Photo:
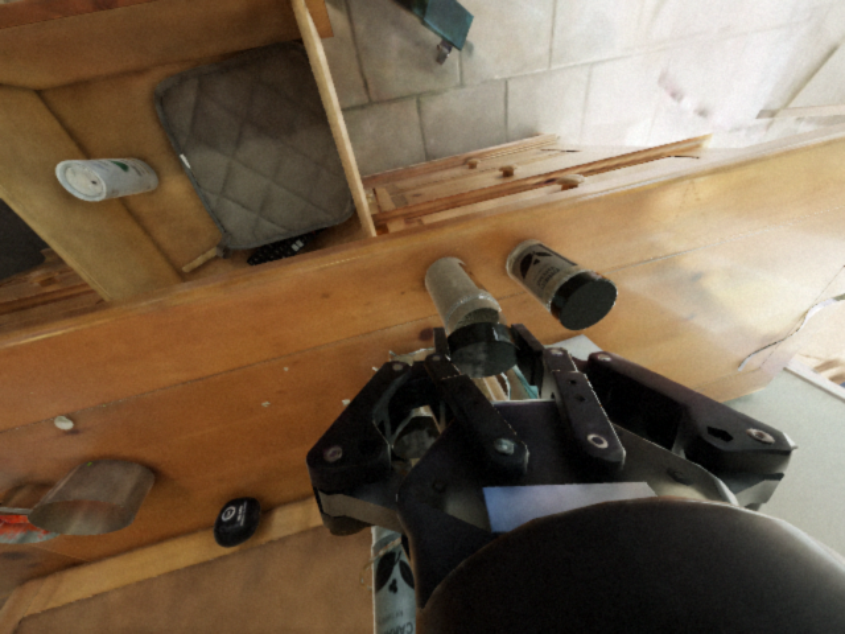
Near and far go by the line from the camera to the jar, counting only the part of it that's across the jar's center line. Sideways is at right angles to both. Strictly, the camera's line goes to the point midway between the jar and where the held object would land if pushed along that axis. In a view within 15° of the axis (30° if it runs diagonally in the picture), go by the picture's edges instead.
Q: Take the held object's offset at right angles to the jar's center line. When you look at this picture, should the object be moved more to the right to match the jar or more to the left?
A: right
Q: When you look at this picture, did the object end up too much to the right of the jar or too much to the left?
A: left
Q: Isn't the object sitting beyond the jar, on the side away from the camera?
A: No
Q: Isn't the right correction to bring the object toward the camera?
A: No
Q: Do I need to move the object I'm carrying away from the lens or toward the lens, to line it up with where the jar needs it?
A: I need to move it away from the lens.
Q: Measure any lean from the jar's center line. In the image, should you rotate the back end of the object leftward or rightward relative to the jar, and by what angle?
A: Rightward, 16.8°
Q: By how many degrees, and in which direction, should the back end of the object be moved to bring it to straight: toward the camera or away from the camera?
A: 9.9°, toward the camera
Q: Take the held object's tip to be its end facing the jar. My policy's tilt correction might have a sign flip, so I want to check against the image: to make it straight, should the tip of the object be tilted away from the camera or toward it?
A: The tip should be tilted away from the camera.
